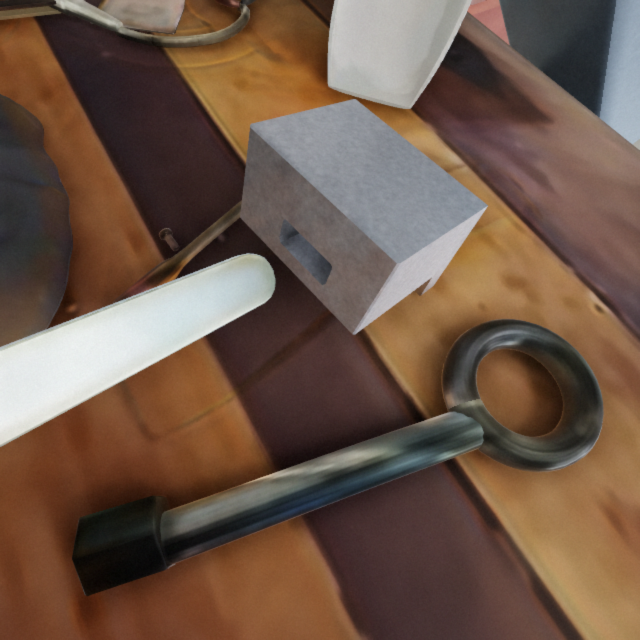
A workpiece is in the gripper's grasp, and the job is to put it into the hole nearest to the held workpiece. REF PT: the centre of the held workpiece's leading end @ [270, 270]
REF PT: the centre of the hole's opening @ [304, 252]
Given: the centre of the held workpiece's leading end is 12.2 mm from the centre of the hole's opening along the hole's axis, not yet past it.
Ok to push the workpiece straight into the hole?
No. Twist the workpiece 39° counterclockwise, as seen from its back end. Then guide it straight in.
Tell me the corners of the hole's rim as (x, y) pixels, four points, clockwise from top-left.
[283, 217], [333, 266], [324, 287], [278, 240]
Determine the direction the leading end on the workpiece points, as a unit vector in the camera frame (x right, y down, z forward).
[0.72, -0.44, 0.54]
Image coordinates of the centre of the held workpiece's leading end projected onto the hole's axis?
[270, 269]
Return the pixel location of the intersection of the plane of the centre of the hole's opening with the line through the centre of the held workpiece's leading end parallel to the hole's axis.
[304, 253]
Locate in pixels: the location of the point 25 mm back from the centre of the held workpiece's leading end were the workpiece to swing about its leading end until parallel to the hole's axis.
[187, 313]
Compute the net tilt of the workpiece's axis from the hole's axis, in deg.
2
